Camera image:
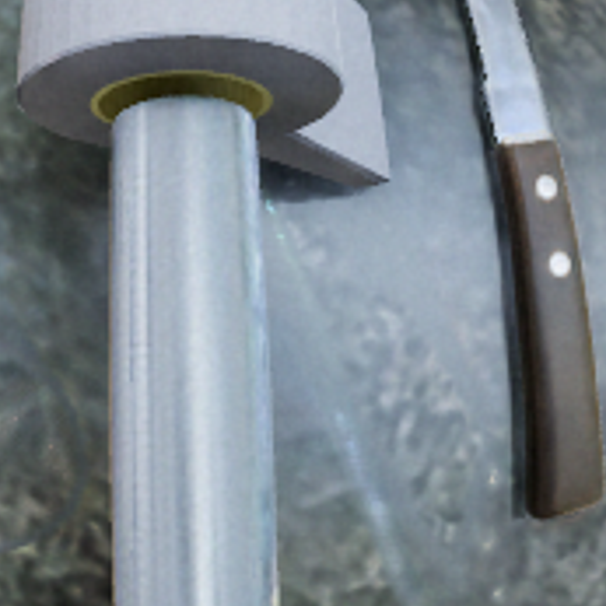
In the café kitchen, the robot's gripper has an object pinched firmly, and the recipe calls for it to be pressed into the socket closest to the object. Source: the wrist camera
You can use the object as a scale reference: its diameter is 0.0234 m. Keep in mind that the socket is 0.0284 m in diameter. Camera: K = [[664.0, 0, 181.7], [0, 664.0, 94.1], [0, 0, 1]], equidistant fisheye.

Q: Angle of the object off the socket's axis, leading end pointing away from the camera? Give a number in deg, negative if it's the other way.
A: 5
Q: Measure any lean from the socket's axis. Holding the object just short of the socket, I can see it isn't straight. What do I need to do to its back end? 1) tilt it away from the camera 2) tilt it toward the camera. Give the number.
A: 1
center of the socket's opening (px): (181, 106)
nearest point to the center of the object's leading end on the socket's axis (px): (182, 132)
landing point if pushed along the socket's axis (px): (182, 99)
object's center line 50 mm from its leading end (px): (191, 442)
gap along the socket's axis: 4.7 mm
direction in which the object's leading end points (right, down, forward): [-0.02, -0.90, 0.44]
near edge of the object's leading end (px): (182, 94)
